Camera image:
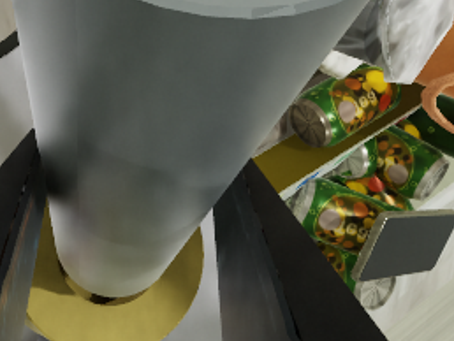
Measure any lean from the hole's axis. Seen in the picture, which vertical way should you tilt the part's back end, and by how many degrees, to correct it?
Down, 7°

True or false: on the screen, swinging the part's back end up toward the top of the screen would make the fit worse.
True

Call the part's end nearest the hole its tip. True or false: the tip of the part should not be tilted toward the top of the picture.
False

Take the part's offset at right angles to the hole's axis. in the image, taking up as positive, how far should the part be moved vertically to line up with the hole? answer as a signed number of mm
-1 mm

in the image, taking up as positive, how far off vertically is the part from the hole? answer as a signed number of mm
+1 mm

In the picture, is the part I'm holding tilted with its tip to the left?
No

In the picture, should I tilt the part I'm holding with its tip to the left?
Yes

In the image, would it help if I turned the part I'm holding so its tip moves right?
No

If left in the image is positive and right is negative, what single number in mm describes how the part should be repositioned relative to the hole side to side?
-2 mm

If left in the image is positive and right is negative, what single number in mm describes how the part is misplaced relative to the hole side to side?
+2 mm
